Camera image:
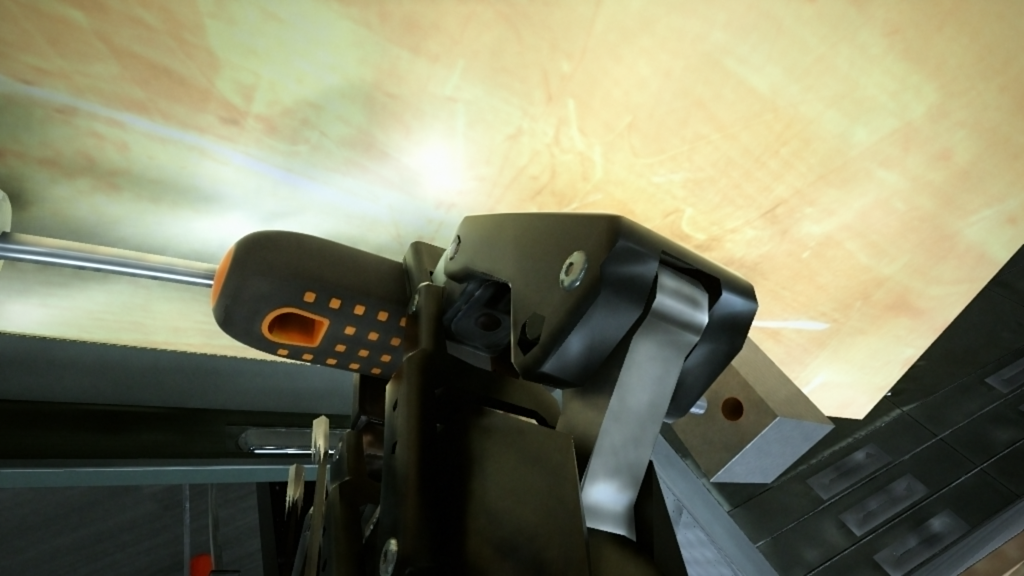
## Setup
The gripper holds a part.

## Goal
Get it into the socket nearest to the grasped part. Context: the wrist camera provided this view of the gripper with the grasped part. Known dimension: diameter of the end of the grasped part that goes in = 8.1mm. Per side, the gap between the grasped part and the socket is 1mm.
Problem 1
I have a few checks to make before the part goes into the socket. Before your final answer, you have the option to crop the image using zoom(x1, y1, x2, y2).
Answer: zoom(660, 350, 760, 450)
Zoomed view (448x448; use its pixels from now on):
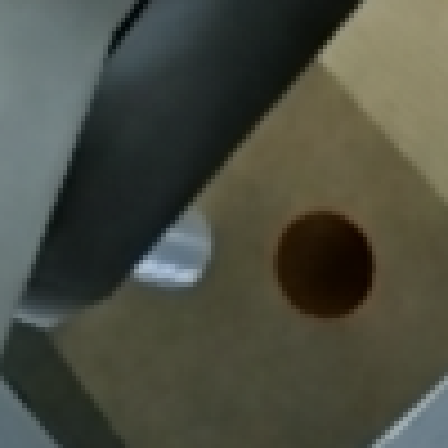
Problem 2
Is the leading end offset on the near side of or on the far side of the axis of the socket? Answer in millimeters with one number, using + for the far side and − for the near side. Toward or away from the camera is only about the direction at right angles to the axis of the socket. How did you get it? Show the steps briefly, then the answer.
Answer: Leading end at [178, 245], socket at [323, 264]
Gap along the axis ≈ 20.7 mm
Pushed straight in, it lands at [303, 265]
Its miss has a component of 20.6 px to the far side
Scale that way ≈ 9.78 px/mm
Offset = 20.6 / 9.78 = 2.1 mm
Answer: 2.1
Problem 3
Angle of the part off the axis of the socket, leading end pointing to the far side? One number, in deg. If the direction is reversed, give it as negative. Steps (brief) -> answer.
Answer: Leading end at [178, 245]
10 mm back along its center line: [104, 225]
If it were straight, that would be at [113, 234]
The difference has a component of 10.4 px to the far side
At about 9.77 px/mm, that's 10.4 / 9.77 = 1.1 mm
Its rear end leans asin(1.1 / 10) = 6° that way, so its leading end points to the near side
Answer: -6
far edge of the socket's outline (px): [275, 257]
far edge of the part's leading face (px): [143, 240]
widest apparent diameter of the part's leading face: 88 px
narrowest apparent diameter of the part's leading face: 71 px
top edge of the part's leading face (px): [185, 201]
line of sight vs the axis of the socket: 30°
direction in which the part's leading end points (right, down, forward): [0.82, 0.28, 0.49]
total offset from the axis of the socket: 2.1 mm
